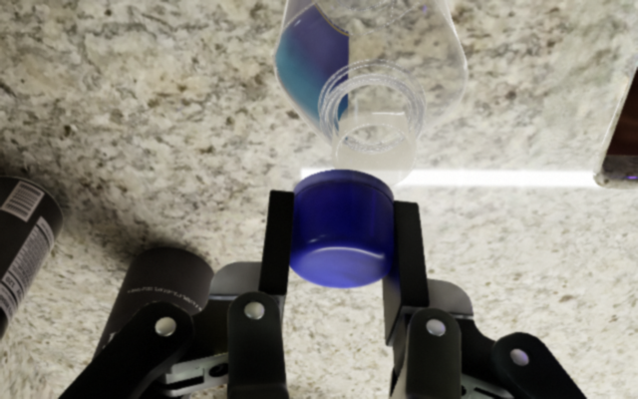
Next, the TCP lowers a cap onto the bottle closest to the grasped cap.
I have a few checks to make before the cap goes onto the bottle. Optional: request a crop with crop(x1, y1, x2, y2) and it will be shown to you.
crop(190, 40, 450, 300)
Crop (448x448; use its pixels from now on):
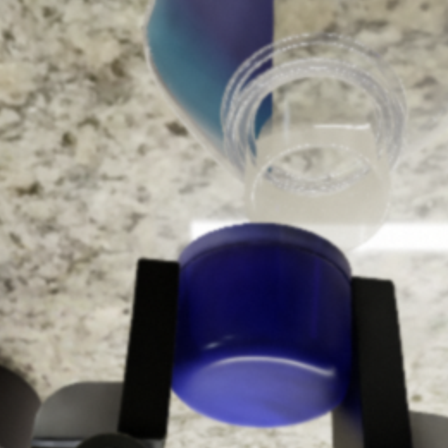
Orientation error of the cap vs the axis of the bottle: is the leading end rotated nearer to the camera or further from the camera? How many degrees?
15 degrees nearer
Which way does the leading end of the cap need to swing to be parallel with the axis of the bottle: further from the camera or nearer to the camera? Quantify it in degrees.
15 degrees further
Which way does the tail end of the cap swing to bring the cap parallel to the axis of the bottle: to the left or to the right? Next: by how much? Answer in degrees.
1 degree right
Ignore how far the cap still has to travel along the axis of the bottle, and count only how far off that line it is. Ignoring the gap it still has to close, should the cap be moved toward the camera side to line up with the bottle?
Yes
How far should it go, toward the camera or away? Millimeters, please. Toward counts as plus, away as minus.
+11.2 mm
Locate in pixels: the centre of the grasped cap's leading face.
(263, 275)
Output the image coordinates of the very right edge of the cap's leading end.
(352, 275)
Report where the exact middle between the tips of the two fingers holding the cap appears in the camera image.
(260, 306)
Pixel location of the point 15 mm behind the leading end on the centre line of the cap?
(260, 349)
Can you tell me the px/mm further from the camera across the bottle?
4.7
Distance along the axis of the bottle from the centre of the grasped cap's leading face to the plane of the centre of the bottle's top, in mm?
6.4 mm
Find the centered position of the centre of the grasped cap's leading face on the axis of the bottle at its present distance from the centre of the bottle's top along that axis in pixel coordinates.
(319, 223)
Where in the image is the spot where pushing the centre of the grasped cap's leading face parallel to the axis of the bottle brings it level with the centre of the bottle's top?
(263, 252)
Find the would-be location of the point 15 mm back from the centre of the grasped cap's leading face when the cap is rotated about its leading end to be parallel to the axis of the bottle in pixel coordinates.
(261, 335)
